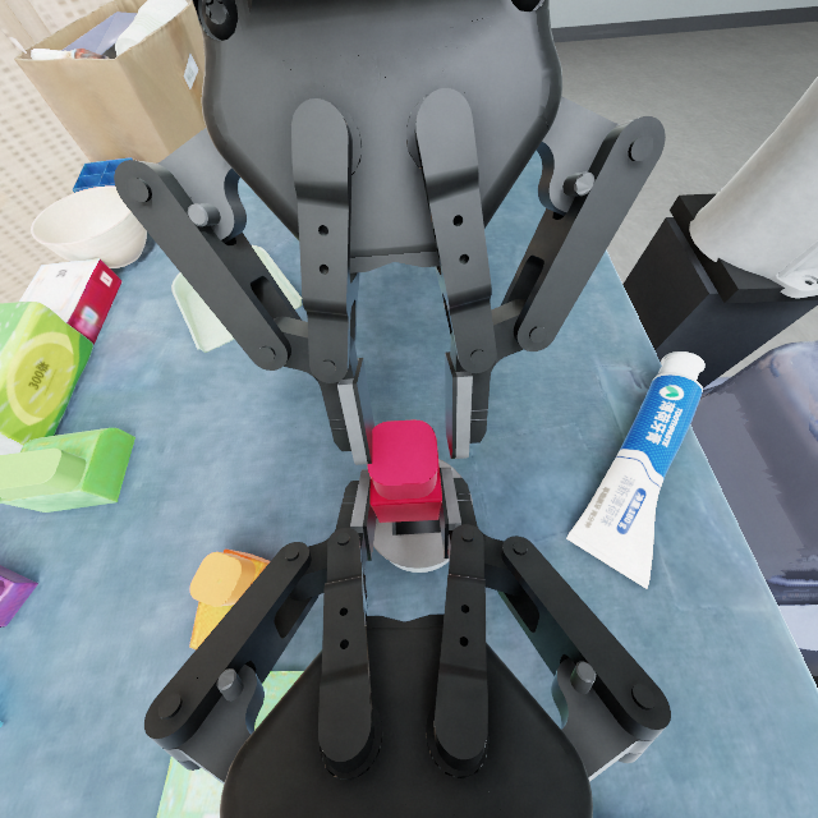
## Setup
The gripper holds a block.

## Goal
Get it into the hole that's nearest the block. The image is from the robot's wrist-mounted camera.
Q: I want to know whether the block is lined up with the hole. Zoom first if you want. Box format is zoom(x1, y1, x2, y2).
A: zoom(310, 420, 470, 580)
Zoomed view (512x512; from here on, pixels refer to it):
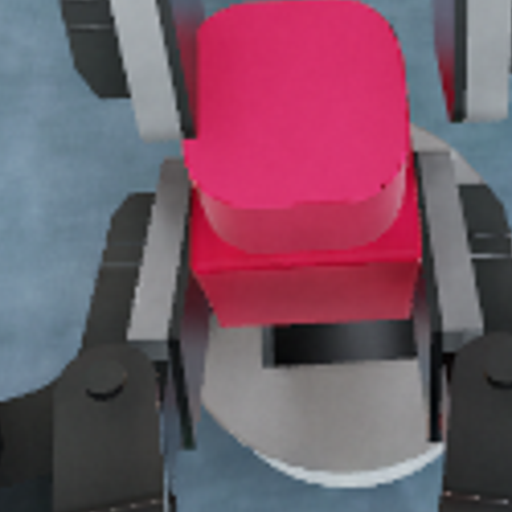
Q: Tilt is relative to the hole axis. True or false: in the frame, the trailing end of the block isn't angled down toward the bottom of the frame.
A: True
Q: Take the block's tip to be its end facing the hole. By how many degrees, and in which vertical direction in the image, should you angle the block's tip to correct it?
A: 2° up
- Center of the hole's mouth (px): (341, 276)
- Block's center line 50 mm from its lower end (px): (297, 119)
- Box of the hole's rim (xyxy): [257, 191, 431, 368]
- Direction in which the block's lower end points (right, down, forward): [0.04, 0.50, 0.87]
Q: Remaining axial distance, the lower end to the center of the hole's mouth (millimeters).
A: Can't tell exactly from nearly end-on: probably 42 to 67 mm. A look from the side would help.
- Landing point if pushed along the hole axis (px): (322, 287)
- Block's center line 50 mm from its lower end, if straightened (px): (293, 131)
